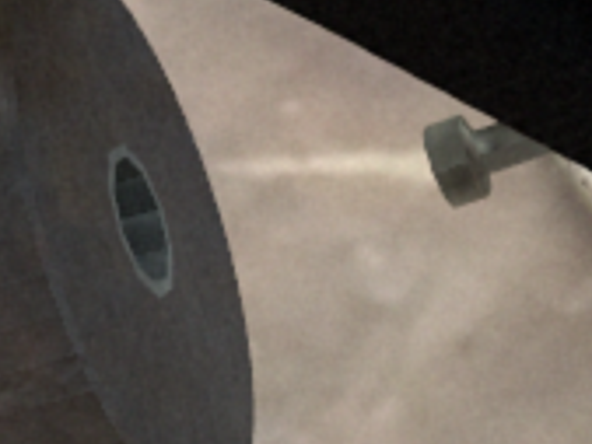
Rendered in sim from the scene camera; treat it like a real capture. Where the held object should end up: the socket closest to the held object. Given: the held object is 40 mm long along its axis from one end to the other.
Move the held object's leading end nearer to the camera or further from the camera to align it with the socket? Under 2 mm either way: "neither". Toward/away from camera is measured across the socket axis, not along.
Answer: Nearer

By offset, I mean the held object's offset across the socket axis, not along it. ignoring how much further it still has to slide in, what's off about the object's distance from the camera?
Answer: it's too far
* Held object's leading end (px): [438, 167]
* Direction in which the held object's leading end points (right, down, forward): [-0.86, 0.35, 0.37]
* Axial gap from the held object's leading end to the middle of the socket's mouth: 21.0 mm
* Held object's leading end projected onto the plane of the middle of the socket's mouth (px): [173, 246]
